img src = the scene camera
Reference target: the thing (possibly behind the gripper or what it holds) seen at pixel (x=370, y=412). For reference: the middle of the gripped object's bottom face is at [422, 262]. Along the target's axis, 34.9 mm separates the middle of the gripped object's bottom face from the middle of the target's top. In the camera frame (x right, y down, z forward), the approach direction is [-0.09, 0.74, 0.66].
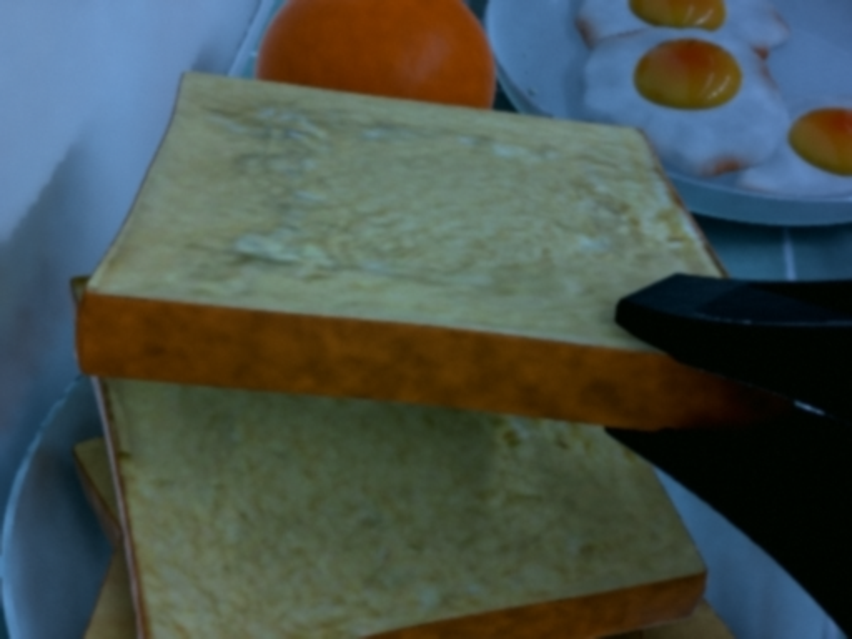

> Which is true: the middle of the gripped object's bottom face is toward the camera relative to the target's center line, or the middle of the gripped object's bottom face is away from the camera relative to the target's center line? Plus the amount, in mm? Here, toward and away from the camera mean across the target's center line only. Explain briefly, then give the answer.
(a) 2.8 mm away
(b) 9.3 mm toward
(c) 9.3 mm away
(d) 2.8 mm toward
Bottom at [422, 262], target at [370, 412]
Gap along the axis ≈ 34.9 mm
Pushed straight on, it lands at [408, 385]
Its miss has a component of 30.7 px away from the camera
Scale that way ≈ 3.29 px/mm
Offset = 30.7 / 3.29 = 9.3 mm
=> c
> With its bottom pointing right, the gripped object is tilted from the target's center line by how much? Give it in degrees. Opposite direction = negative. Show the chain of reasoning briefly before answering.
Bottom at [422, 262]
10 mm back along its center line: [429, 216]
If it were straight, that would be at [426, 222]
The difference has a component of 3.0 px right
At about 5.08 px/mm, that's 3.0 / 5.08 = 0.6 mm
Its upper end leans asin(0.6 / 10) = 3° that way, so its bottom points left
=> -3
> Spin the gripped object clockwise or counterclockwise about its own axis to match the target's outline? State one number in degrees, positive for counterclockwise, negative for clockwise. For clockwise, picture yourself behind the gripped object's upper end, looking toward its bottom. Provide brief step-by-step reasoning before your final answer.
Across its bottom, its midline runs from [131, 228] to [698, 294]
Matched to the target, that would run from [130, 261] to [674, 262]
So it's rolled about 15° clockwise
=> +15
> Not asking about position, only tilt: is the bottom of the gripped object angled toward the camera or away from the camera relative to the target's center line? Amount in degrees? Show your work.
If it were straight, the gripped object would be seen about 51° from end-on
It's seen about 65° from end-on
Its upper end leans 65 - 51 = 14° away from the camera, so its bottom points toward the camera
=> toward, 14 deg
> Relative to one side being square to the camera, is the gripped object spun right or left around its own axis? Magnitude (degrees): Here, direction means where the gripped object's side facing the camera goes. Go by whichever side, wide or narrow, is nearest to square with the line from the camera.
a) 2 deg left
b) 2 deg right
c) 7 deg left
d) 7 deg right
d
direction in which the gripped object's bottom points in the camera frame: [-0.15, 0.87, 0.47]
